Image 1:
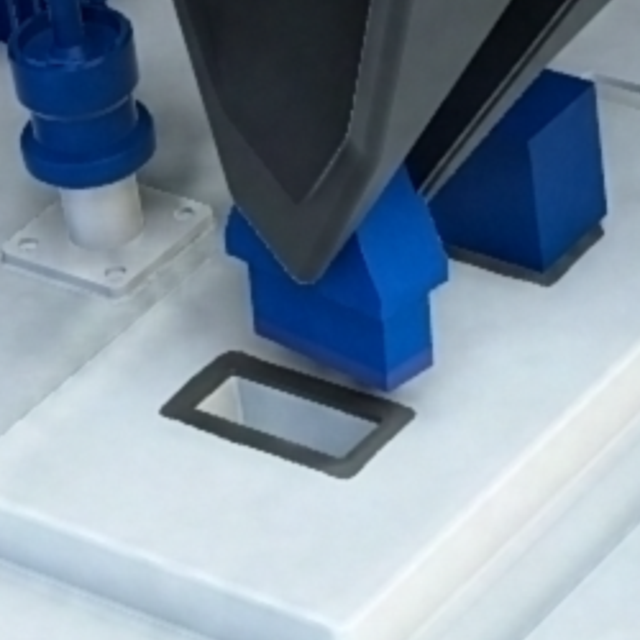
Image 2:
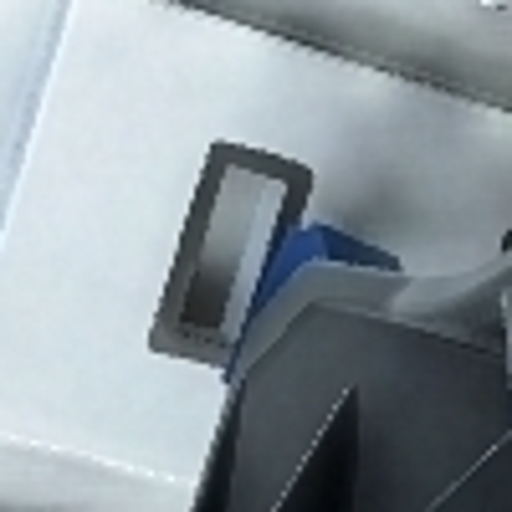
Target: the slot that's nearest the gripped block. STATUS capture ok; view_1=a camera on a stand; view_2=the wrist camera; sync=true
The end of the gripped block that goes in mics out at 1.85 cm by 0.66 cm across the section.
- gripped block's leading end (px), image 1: [343, 348]
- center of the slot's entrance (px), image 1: [285, 412]
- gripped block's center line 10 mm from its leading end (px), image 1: [336, 261]
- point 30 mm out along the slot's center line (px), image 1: [245, 160]
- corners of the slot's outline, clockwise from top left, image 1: [186, 406], [231, 366], [386, 418], [341, 459]
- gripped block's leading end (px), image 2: [282, 312]
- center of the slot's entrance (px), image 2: [232, 257]
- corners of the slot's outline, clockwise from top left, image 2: [226, 163], [290, 182], [237, 350], [173, 332]
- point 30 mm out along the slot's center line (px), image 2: [295, 306]
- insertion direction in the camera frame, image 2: [-0.22, -0.12, 0.97]
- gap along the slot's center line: 5.3 mm
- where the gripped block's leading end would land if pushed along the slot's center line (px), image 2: [271, 303]
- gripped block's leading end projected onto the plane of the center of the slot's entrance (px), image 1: [349, 391]

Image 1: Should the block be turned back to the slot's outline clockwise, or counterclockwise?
counterclockwise

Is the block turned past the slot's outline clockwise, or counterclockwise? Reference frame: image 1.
clockwise

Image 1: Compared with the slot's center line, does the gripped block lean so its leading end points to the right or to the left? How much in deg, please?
3° left

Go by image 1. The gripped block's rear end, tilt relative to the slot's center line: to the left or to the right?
right

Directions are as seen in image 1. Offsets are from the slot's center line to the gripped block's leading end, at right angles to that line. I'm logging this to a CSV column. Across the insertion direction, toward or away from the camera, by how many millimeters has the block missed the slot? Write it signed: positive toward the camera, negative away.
-1.9

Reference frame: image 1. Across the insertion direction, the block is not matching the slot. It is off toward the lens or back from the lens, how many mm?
Back from the lens, 1.9 mm.

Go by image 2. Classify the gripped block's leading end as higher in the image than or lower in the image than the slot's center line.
lower

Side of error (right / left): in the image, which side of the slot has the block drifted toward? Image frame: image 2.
Right

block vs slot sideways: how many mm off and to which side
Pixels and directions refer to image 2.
4.4 mm, right
